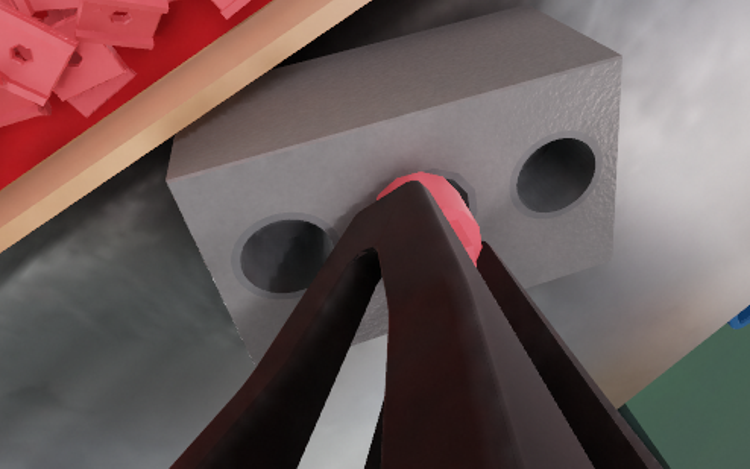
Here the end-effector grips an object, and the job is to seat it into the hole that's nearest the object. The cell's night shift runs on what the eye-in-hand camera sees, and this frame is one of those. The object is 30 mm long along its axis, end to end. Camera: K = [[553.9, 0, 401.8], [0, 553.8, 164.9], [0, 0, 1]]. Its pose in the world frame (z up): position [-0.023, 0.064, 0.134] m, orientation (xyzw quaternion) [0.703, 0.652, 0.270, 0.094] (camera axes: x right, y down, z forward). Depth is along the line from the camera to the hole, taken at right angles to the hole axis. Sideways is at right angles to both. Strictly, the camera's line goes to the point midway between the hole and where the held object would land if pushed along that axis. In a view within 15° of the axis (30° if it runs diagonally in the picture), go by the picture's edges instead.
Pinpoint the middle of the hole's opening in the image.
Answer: (426, 215)

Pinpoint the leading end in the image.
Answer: (415, 210)

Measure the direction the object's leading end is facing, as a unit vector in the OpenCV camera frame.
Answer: [-0.21, -0.43, 0.88]

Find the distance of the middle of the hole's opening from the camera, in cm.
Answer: 11.0 cm

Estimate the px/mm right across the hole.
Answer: 5.1

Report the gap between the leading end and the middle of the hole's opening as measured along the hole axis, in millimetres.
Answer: 2.0 mm

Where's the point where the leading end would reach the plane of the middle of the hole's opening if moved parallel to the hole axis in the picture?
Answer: (412, 205)

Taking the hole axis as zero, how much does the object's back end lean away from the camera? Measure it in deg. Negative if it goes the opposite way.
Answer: -5

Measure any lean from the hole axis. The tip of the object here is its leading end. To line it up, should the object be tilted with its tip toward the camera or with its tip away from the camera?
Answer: Tilt it 5° with its tip toward the camera.

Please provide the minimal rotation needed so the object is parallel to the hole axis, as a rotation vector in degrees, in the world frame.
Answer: [-2, 4, 0]

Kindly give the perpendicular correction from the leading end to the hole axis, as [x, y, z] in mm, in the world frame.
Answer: [3.1, 3.0, 0.0]

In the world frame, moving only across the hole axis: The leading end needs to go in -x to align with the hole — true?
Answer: no

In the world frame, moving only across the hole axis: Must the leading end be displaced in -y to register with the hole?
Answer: no

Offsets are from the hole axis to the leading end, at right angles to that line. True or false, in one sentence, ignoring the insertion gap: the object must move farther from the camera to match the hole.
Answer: True, it must move farther from the camera.

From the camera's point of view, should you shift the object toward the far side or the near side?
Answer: The far side
